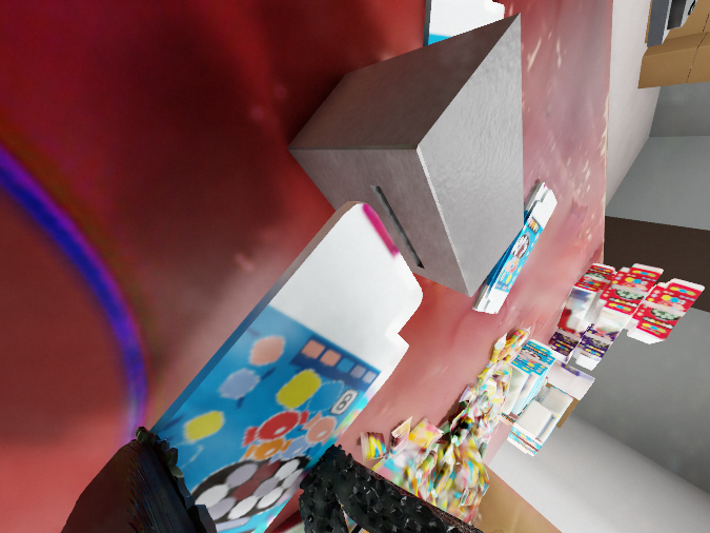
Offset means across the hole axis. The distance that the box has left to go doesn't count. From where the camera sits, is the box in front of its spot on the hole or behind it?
in front
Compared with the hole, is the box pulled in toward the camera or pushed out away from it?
Pulled in
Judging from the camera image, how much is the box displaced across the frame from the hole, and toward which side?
3 mm toward the right
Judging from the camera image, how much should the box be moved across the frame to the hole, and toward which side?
3 mm toward the left
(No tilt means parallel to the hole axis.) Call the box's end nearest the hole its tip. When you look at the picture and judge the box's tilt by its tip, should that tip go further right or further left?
The tip should go further left.
